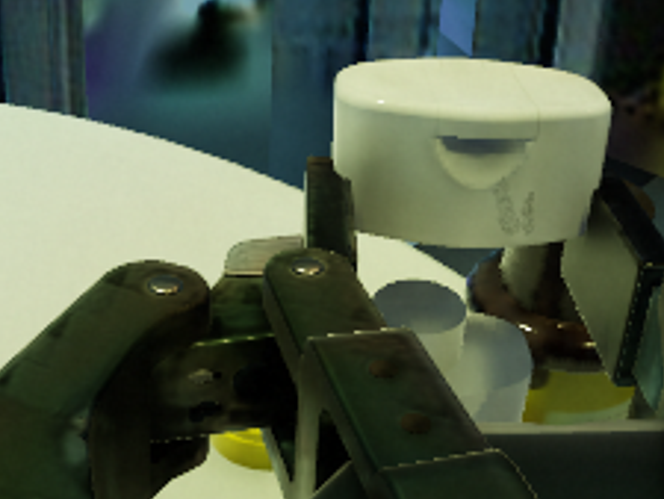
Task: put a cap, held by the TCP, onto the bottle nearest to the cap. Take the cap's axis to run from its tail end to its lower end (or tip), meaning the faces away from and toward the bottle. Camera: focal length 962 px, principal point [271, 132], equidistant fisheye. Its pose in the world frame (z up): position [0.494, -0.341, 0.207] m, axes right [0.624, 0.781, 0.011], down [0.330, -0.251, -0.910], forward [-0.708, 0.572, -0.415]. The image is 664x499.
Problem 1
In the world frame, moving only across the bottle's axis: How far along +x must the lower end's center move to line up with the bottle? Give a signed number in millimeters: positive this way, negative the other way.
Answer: -4.4
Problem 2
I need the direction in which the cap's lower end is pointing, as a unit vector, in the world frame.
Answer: [0.04, -0.05, -1.00]
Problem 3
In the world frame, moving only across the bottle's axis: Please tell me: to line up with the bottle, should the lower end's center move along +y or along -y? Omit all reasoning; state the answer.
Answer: -y
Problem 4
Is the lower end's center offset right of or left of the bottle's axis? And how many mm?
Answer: 5.7 mm right
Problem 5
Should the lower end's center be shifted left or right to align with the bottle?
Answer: Left
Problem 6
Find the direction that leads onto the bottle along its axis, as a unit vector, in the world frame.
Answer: [0.00, 0.00, -1.00]
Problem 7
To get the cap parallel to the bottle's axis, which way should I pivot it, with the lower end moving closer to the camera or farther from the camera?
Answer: Farther
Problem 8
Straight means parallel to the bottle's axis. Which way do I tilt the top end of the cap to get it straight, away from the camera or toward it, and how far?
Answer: Toward the camera, 4 degrees
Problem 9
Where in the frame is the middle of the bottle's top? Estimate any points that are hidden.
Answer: [419, 304]
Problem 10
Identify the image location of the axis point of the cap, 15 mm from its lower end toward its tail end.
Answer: [470, 129]
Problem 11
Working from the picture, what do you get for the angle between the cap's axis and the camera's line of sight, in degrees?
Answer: 65
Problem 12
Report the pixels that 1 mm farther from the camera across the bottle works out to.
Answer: 3.0
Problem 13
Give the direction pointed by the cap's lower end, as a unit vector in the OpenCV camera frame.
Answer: [-0.02, 0.93, 0.36]
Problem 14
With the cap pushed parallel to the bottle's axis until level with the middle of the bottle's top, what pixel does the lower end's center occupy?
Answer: [449, 308]
